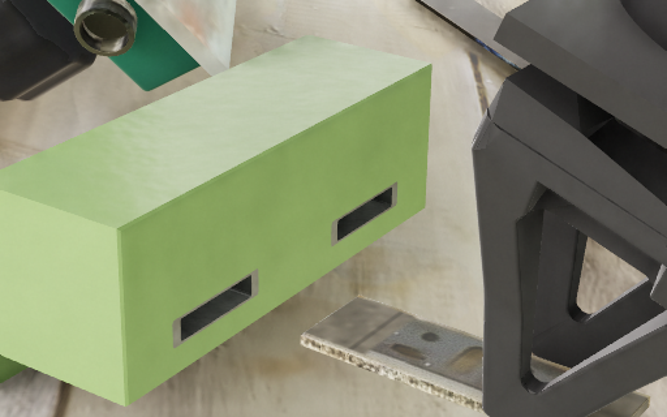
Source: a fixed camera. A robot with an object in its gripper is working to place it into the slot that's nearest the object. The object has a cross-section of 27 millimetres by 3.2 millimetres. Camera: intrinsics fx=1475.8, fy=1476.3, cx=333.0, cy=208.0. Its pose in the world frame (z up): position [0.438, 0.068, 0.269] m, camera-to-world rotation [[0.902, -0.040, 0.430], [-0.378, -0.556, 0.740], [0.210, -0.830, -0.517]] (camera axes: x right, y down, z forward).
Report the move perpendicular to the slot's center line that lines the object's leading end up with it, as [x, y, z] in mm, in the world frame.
[-3.1, -3.4, -5.1]

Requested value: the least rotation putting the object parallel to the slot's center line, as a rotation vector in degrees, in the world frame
[-1, 0, 0]

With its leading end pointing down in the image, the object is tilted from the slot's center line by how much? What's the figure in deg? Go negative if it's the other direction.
-1

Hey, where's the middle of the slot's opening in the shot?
[217, 307]

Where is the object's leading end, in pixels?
[330, 319]

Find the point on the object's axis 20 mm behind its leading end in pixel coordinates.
[396, 343]

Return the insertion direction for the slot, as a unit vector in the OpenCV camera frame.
[-0.83, -0.25, 0.50]

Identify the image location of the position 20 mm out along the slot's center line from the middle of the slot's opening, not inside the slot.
[278, 329]

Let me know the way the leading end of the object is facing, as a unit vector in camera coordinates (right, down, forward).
[-0.83, -0.26, 0.49]

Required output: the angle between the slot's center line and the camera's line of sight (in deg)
57

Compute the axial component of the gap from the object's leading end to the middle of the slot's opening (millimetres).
33.1

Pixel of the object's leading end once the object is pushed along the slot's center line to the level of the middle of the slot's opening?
[227, 283]
